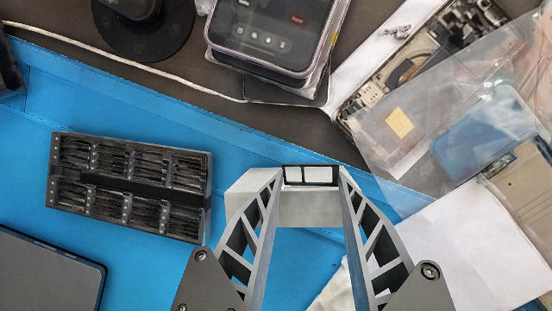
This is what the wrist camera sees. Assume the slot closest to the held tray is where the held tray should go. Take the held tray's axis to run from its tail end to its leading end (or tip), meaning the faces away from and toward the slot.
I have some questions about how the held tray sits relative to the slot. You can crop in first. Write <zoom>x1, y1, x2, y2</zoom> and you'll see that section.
<zoom>240, 100, 390, 250</zoom>
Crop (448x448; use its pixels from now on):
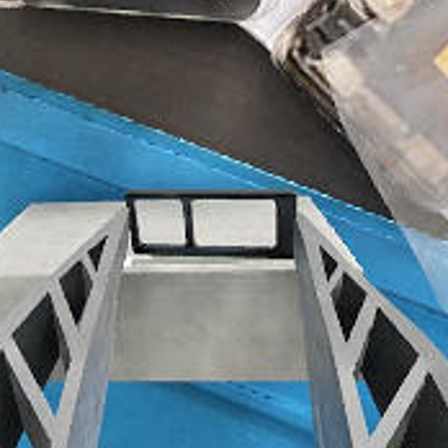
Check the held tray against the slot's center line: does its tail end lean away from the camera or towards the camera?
towards
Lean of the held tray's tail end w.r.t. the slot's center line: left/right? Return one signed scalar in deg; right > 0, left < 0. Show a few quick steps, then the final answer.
Leading end at [213, 256]
10 mm back along its center line: [212, 211]
If it were straight, that would be at [212, 203]
The difference has a component of 0.3 px left
At about 5.47 px/mm, that's 0.3 / 5.47 = 0.1 mm
Its tail end leans asin(0.1 / 10) = 1° that way, so its leading end points right
=> -1
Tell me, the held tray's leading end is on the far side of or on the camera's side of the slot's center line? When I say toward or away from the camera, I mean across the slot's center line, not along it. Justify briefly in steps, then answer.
Leading end at [213, 256], slot at [215, 260]
Gap along the axis ≈ 5.7 mm
Pushed straight in, it lands at [214, 285]
Its miss has a component of 25.3 px towards the camera
Scale that way ≈ 1.4 px/mm
Offset = 25.3 / 1.4 = 18.1 mm
=> camera's side
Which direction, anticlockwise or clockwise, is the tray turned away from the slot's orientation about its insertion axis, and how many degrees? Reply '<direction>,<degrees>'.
clockwise,4
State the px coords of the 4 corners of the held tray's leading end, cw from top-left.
[134, 253], [296, 255], [296, 259], [133, 257]
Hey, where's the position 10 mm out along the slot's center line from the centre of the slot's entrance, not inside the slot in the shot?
[213, 213]
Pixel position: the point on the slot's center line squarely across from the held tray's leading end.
[214, 233]
